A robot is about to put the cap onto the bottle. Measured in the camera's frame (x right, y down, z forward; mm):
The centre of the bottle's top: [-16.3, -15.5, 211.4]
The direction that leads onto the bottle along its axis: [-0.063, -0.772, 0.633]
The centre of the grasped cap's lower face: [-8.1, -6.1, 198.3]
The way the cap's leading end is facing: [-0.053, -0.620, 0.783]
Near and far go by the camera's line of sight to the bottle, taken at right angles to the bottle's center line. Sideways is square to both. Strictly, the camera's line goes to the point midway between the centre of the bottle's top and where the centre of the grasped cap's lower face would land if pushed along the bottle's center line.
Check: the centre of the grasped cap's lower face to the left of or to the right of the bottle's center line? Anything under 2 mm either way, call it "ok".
right
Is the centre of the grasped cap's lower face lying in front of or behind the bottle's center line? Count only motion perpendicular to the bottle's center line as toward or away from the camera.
in front
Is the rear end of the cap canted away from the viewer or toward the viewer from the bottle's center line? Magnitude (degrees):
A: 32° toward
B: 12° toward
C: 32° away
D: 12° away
B
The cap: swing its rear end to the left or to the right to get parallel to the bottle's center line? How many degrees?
right, 1°
